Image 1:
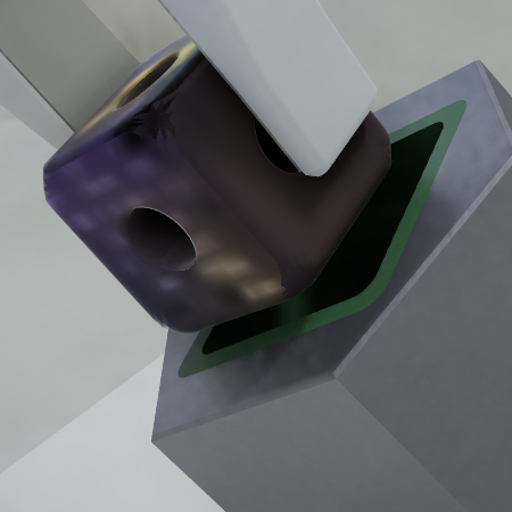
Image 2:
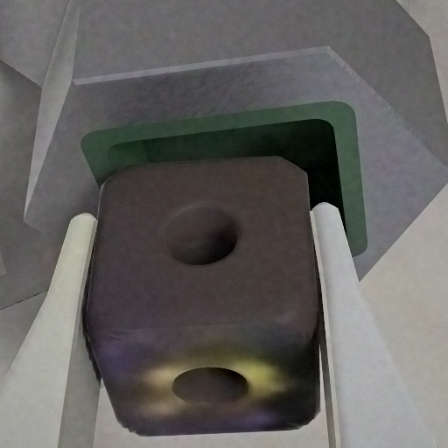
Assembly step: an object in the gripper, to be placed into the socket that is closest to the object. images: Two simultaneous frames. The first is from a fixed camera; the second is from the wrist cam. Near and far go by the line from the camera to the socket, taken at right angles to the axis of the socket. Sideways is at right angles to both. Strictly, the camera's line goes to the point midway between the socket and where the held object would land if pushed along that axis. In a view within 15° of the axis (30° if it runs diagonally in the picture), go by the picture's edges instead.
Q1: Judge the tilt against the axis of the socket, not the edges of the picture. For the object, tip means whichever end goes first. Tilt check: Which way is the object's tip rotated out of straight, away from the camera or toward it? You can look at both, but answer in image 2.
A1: The tip is rotated 3.9° away from the camera.
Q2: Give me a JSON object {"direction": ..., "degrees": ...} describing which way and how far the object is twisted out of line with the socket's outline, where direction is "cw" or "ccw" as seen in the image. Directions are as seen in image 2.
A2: {"direction": "cw", "degrees": 4.9}
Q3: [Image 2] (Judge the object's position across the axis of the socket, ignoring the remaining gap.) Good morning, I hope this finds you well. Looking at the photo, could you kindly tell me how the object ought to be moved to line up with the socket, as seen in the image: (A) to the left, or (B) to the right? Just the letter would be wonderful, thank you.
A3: B
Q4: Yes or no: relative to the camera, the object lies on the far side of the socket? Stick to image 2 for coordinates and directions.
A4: Yes
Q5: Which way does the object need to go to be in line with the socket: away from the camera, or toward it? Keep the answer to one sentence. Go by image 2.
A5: It needs to go toward the camera.
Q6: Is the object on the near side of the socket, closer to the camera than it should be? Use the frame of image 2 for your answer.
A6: No
